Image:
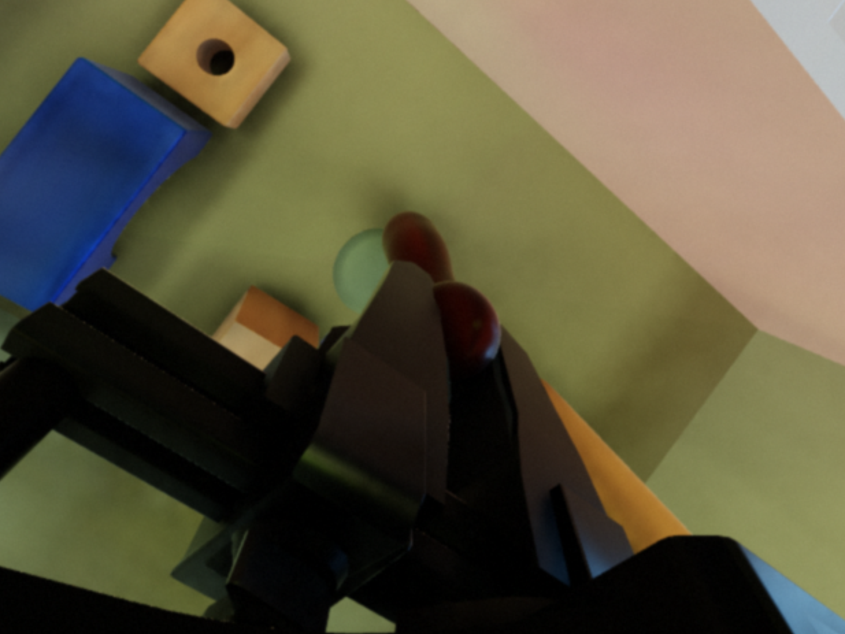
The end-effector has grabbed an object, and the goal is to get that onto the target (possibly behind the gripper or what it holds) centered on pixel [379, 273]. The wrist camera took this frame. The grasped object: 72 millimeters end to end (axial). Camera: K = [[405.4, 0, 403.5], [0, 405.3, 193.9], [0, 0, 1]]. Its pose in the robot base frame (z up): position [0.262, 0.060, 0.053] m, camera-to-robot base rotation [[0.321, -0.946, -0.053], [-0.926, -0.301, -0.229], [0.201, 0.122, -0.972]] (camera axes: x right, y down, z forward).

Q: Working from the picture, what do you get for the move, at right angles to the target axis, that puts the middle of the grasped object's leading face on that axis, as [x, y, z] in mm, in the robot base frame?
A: [-18.6, 2.3, 0.0]
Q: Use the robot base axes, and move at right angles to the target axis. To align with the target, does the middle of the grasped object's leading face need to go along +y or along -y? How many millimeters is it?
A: +y, 2.3 mm
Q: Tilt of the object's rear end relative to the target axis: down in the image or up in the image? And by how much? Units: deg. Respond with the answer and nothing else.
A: Down, 4.2°
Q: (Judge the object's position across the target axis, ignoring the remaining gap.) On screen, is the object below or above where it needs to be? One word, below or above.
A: above
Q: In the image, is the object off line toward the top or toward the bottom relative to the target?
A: Toward the top
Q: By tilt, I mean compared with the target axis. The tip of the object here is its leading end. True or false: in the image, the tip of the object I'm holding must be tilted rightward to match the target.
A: False
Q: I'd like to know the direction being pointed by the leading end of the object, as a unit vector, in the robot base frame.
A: [0.09, -0.04, -1.00]
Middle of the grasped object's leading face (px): (407, 234)
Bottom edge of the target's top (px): (379, 317)
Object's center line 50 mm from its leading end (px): (439, 299)
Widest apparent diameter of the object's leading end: 50 px
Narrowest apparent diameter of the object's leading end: 47 px
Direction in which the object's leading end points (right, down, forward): [-0.14, -0.20, 0.97]
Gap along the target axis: 11.1 mm
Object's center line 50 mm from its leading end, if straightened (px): (453, 282)
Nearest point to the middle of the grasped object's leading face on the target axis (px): (383, 283)
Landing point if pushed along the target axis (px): (401, 227)
